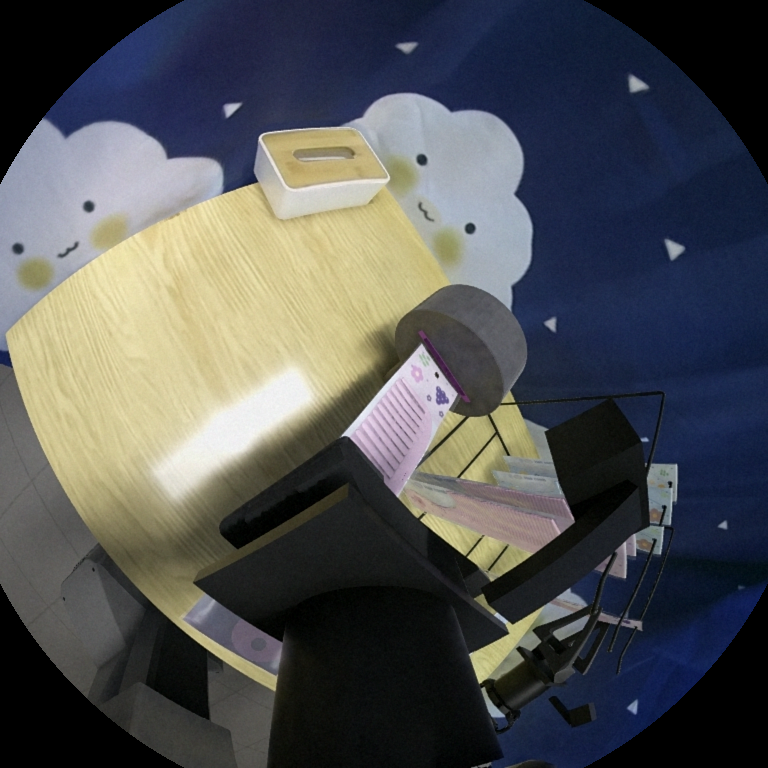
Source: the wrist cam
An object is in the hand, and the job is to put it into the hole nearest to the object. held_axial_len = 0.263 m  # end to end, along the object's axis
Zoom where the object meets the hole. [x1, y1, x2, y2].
[300, 270, 500, 470]
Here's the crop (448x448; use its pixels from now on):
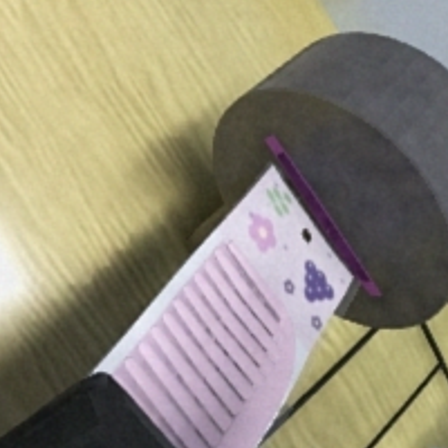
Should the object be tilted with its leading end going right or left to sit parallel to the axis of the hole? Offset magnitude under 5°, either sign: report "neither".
right
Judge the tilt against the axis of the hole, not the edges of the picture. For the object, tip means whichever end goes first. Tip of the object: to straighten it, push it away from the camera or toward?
Toward
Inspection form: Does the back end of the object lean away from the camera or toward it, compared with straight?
The back end leans 18° toward the camera.
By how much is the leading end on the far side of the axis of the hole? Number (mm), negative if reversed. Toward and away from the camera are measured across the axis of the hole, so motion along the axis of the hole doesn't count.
-0.3
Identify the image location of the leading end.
(316, 221)
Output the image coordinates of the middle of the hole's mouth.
(324, 219)
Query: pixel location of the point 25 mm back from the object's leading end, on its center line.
(295, 255)
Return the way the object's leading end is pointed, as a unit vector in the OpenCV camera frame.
[0.46, -0.55, 0.70]
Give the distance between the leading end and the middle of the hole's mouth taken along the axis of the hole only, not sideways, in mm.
3.5
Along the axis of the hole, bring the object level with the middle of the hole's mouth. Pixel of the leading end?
(321, 216)
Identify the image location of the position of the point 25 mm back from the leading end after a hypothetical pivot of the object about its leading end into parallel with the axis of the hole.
(280, 259)
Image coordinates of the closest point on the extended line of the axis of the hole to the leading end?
(319, 224)
